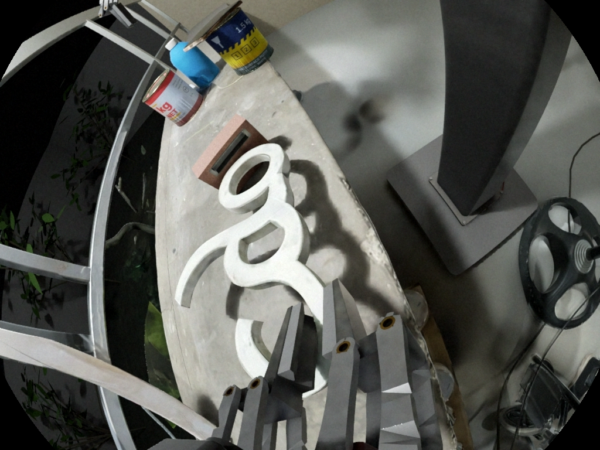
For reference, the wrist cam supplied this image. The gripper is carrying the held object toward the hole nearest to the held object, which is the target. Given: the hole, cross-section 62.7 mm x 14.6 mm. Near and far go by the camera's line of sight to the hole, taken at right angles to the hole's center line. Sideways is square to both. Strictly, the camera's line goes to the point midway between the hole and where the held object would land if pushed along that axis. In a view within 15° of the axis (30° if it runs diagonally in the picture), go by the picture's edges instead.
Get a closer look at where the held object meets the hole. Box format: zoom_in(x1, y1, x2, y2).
zoom_in(200, 100, 490, 390)
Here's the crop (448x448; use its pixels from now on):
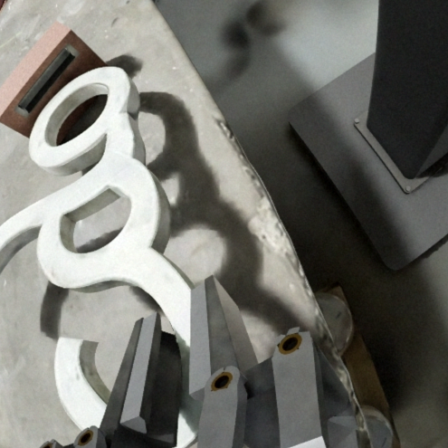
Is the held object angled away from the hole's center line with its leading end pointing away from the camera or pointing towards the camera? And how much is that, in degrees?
Away, 10 degrees
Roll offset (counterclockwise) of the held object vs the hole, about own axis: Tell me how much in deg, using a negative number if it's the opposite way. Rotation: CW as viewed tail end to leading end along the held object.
-2
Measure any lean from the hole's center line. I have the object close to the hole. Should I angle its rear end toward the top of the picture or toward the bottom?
Top
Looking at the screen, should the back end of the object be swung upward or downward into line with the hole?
upward
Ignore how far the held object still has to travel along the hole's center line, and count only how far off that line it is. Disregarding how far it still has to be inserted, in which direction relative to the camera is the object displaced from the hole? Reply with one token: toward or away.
away
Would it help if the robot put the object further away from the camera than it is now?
No
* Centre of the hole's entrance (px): (46, 80)
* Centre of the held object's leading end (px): (71, 89)
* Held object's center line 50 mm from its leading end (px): (78, 124)
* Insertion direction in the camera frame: [-0.61, -0.60, 0.51]
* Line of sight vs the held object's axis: 33 degrees
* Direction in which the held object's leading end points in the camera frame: [-0.28, -0.74, 0.61]
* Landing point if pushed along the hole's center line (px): (66, 85)
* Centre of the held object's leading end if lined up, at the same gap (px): (50, 85)
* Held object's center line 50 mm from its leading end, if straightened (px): (101, 116)
